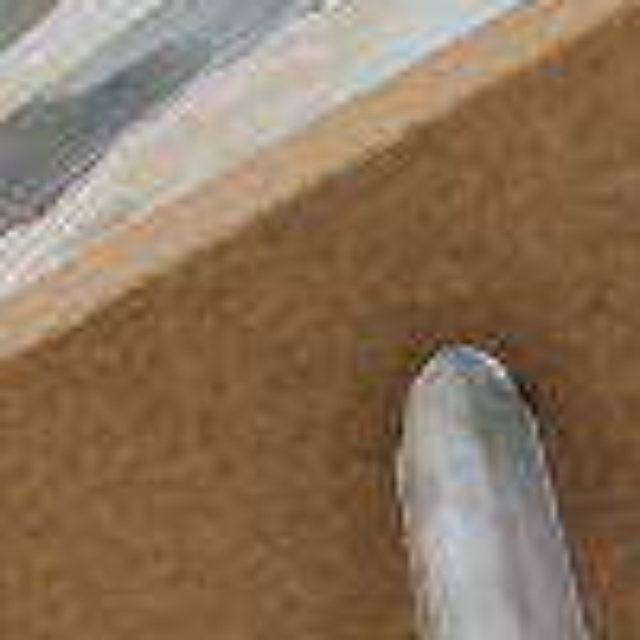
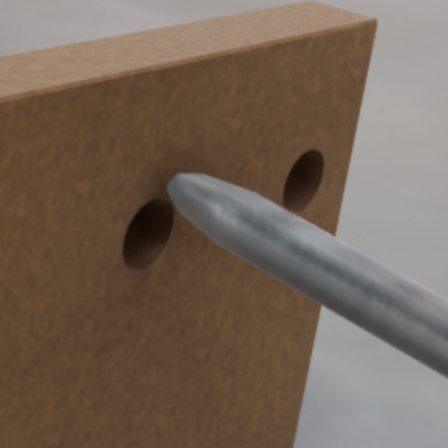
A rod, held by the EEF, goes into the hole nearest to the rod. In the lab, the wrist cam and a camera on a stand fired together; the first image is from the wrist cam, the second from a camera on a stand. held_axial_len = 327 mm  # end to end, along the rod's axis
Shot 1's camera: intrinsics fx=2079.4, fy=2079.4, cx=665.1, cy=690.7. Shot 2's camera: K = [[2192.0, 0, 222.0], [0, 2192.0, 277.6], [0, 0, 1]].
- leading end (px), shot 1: (451, 365)
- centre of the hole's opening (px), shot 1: (469, 445)
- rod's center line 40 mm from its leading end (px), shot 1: (503, 630)
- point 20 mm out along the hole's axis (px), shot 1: (490, 539)
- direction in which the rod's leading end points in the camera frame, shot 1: [-0.19, -0.69, 0.69]
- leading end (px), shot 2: (176, 183)
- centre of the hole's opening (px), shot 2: (148, 234)
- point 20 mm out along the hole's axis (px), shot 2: (242, 266)
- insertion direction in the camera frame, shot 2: [-0.86, -0.29, 0.42]
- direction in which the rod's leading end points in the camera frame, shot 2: [-0.79, -0.46, 0.42]
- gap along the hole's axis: 2 mm
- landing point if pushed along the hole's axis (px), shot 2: (166, 180)
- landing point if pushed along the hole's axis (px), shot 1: (449, 357)
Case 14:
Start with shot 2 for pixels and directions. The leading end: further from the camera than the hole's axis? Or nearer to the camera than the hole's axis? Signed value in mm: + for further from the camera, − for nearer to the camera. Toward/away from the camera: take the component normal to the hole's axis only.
0
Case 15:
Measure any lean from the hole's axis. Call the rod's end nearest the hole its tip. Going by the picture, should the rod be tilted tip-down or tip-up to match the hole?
tip-down
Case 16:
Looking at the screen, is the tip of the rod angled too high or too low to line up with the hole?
Too high
